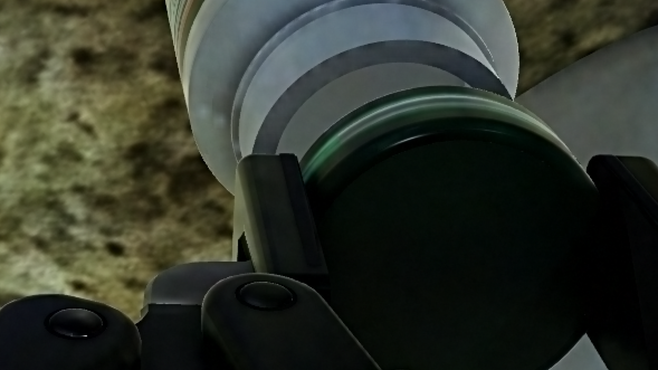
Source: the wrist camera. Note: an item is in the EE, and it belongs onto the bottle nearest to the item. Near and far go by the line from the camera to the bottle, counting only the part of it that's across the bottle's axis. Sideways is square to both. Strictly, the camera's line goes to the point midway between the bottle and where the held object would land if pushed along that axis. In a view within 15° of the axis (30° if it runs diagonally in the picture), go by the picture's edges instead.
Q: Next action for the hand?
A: Swing the item's rear end 9.5 degrees away from the camera, pivoting on its leading end. Shift the item 2 mm left and 4 mm towards the camera. Then push it straight on.
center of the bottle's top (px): (385, 163)
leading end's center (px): (428, 226)
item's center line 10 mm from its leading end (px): (443, 260)
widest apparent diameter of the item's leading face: 308 px
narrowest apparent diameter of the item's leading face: 268 px
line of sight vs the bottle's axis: 33.6 degrees
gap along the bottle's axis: 12 mm
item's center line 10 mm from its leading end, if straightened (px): (449, 270)
